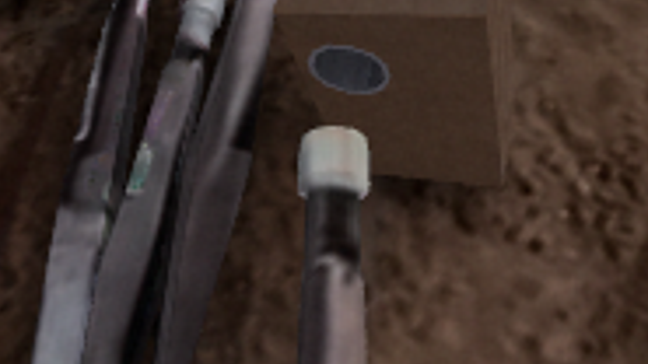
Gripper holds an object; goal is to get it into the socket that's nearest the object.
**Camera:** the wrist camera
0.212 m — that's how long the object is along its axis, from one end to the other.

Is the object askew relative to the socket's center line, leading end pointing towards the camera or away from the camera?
away
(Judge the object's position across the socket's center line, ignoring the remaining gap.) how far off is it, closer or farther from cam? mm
farther, 4.6 mm
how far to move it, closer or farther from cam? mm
closer, 4.6 mm
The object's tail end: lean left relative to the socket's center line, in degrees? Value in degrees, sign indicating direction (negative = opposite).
-12
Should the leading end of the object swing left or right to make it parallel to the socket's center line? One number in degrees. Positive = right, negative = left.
12
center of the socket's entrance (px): (348, 70)
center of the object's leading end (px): (334, 140)
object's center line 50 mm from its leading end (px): (331, 308)
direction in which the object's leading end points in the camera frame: [0.04, -0.76, 0.65]
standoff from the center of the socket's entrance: 22.4 mm
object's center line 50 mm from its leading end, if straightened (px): (288, 308)
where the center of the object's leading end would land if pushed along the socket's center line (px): (350, 79)
